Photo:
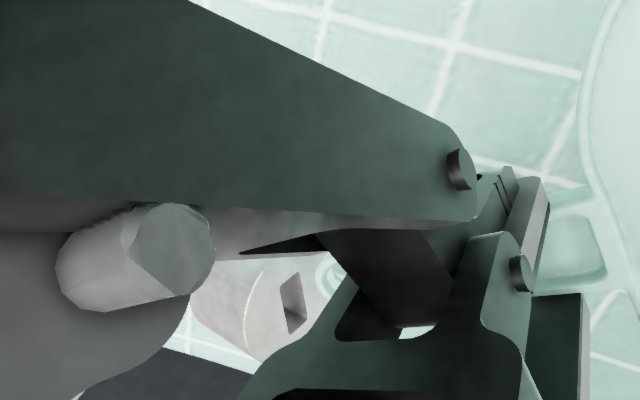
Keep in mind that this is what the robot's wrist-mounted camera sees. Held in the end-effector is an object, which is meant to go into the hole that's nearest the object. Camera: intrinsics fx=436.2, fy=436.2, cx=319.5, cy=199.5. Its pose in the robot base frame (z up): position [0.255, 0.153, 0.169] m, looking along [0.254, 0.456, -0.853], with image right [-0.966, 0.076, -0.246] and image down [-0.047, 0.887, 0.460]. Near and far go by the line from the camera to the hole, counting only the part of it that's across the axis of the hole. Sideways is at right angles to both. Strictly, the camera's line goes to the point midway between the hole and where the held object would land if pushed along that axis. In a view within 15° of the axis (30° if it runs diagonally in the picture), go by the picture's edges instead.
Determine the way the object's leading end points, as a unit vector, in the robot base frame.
[0.87, 0.44, -0.23]
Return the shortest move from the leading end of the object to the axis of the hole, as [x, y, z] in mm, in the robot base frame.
[0.8, 12.2, 3.1]
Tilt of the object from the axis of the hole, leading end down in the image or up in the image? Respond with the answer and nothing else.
Down
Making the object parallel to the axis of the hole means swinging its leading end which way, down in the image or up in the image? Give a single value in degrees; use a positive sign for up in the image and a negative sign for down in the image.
+24
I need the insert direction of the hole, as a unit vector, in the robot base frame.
[0.89, 0.05, -0.45]
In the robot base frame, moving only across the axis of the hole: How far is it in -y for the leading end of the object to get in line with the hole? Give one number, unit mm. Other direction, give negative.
-12.2
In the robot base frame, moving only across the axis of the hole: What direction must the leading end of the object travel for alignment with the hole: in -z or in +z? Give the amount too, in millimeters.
+z, 3.1 mm
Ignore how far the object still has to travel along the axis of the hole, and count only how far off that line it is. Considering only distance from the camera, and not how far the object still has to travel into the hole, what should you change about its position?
Move it farther from the camera
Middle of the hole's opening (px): (294, 303)
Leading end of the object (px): (322, 281)
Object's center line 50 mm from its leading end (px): (472, 256)
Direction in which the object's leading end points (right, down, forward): [-0.75, 0.24, 0.61]
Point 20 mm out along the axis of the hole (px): (338, 325)
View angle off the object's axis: 50°
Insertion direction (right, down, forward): [-0.75, -0.20, 0.63]
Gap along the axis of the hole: 12.1 mm
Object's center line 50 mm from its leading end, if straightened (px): (472, 345)
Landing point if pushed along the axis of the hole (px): (295, 269)
